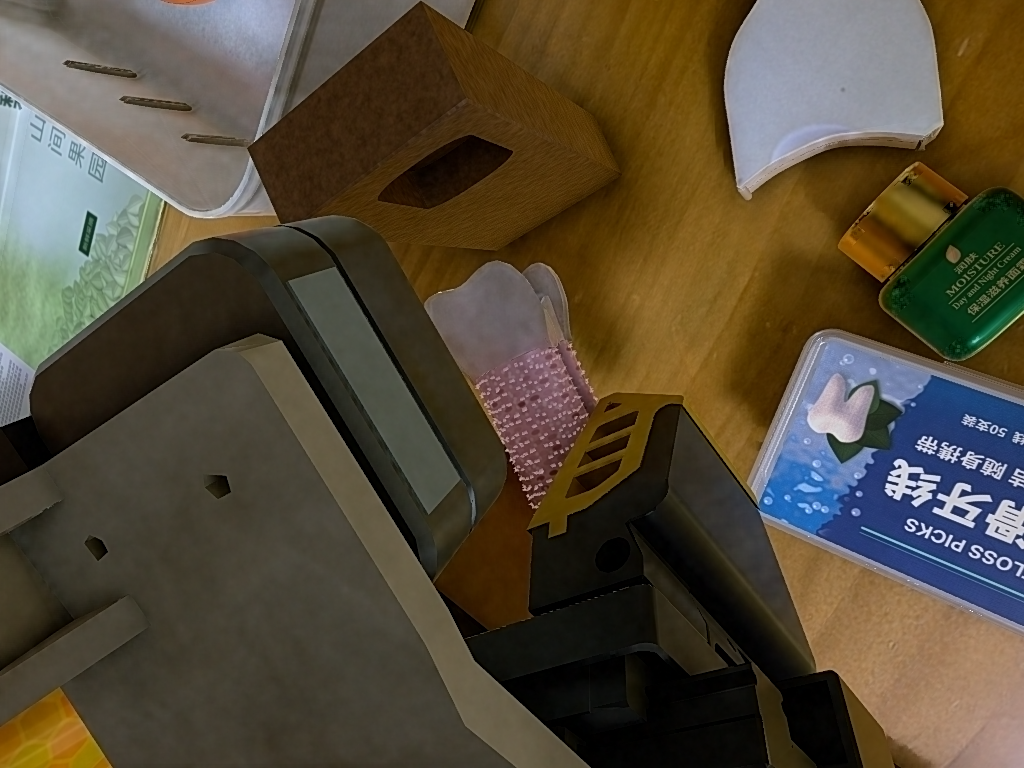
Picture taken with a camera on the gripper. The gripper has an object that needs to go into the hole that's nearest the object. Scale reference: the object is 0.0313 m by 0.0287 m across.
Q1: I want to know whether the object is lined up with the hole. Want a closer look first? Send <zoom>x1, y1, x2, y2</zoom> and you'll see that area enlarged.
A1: <zoom>200, 0, 700, 500</zoom>
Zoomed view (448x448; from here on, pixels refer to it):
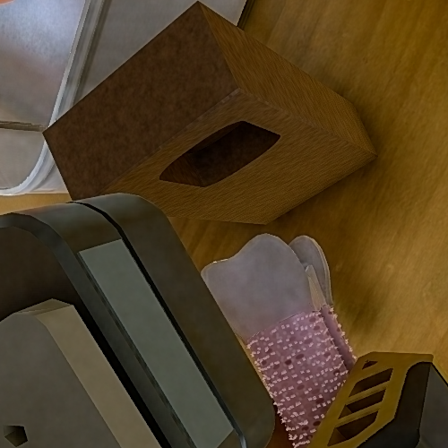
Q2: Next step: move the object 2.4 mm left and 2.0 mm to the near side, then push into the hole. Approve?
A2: No. That move goes the wrong way. Shift the object 2.4 mm right and 2.0 mm to the near side. Then push it straight in.
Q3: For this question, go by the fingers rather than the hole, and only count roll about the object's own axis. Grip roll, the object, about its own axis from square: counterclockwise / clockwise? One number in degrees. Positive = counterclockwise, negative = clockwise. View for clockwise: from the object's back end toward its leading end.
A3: -1
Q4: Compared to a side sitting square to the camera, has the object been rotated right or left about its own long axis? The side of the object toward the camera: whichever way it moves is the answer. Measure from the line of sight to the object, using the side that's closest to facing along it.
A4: left
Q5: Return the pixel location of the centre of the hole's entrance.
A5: [221, 157]
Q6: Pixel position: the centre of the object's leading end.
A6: [254, 250]
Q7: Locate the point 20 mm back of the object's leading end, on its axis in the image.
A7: [284, 314]
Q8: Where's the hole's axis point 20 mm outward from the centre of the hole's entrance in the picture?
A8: [250, 221]
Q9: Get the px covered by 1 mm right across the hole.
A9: 3.6
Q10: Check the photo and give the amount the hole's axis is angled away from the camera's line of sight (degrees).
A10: 69
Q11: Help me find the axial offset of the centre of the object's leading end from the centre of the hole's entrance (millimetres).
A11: 27.4
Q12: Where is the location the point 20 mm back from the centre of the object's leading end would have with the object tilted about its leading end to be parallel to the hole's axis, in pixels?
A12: [284, 314]
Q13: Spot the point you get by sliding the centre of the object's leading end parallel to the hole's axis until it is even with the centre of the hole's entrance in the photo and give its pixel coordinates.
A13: [214, 163]
